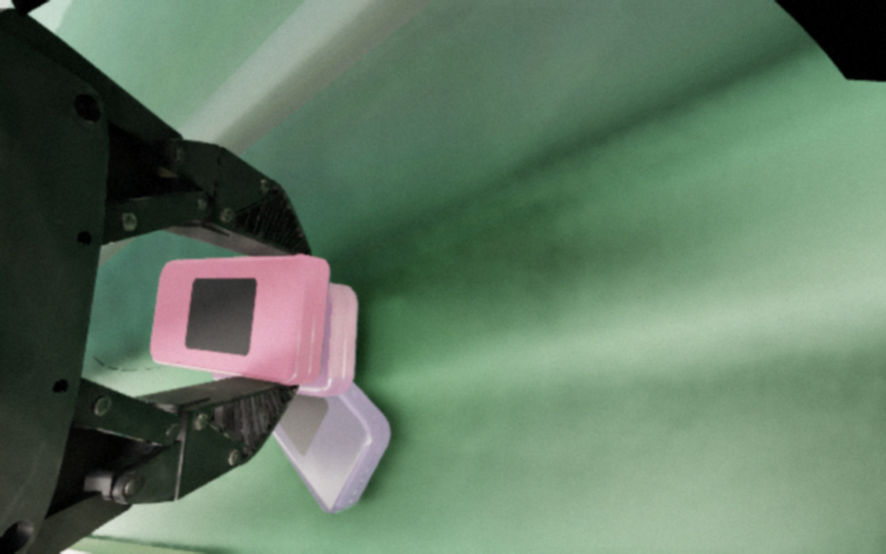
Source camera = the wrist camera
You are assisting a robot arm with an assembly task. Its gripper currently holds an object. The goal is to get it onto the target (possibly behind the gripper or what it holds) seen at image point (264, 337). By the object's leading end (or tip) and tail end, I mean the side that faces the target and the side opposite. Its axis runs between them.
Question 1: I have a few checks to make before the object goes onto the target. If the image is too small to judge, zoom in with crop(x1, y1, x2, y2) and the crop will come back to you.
crop(170, 180, 430, 440)
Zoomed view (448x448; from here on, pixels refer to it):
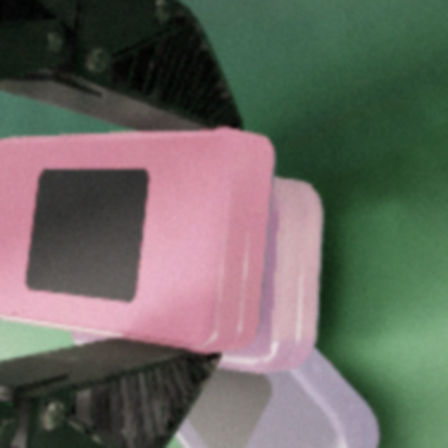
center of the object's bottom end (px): (134, 234)
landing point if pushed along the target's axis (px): (180, 237)
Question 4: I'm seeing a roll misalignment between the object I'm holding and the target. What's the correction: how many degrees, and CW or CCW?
2° CCW
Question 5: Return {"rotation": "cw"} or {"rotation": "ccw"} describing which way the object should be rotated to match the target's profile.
{"rotation": "ccw"}
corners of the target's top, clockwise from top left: (82, 192), (284, 175), (272, 378), (66, 345)
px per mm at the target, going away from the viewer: 1.8
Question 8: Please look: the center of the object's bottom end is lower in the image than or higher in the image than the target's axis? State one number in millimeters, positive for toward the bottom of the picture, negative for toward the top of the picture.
-10
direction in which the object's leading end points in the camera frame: [0.47, 0.13, 0.87]
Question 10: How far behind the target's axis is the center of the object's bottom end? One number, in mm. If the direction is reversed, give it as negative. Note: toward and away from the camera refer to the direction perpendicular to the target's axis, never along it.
-8
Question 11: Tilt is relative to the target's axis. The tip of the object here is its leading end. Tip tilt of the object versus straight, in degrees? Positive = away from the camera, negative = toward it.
+7°
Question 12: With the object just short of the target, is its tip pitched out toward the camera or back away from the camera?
Back away from the camera
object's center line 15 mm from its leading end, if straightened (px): (81, 231)
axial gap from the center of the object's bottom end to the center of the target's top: 15 mm
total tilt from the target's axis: 7°
